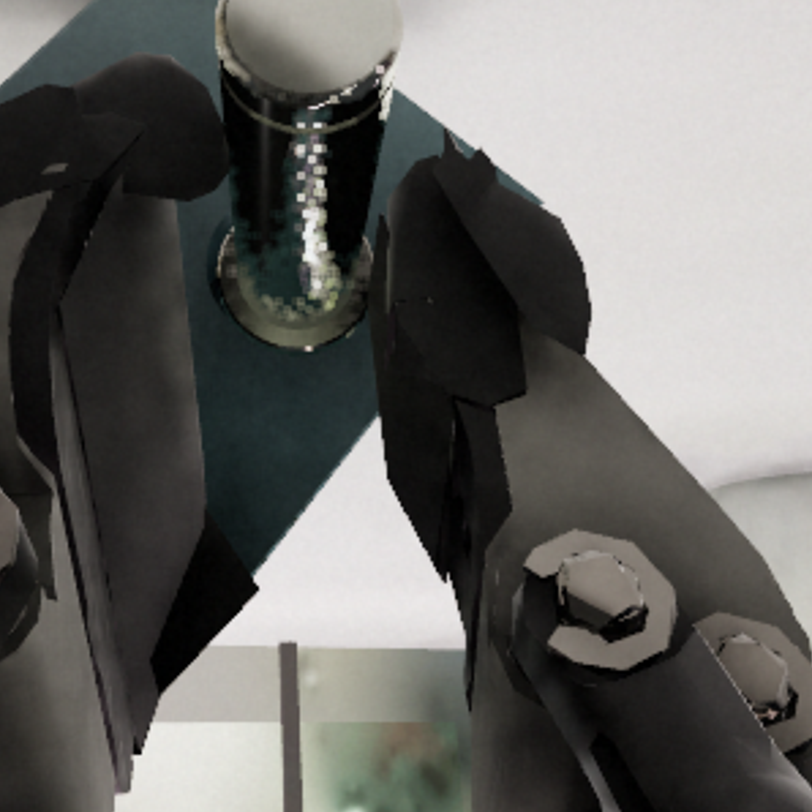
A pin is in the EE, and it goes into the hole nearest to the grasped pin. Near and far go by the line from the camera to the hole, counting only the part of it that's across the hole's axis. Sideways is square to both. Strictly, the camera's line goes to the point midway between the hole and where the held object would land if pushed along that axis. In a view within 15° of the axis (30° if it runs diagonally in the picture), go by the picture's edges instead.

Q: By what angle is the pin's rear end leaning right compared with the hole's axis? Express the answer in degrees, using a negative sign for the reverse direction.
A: -5
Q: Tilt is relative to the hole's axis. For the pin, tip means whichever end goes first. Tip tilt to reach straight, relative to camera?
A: 3° toward the camera.
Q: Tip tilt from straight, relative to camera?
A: 3° away from the camera.
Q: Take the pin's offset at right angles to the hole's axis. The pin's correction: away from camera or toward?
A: Away from the camera.
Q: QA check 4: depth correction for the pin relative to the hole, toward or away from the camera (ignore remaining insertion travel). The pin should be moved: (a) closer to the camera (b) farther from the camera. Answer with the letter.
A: b
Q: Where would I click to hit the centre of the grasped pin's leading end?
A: [295, 278]
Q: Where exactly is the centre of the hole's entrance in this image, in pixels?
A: [283, 265]
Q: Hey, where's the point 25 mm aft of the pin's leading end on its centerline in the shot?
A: [300, 196]
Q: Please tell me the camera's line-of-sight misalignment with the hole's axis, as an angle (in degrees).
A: 19
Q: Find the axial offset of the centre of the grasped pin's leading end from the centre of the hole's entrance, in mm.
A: 17
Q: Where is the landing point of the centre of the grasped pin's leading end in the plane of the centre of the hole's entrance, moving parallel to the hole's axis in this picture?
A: [278, 324]
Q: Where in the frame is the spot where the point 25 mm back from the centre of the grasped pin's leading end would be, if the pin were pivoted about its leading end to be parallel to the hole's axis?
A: [328, 190]
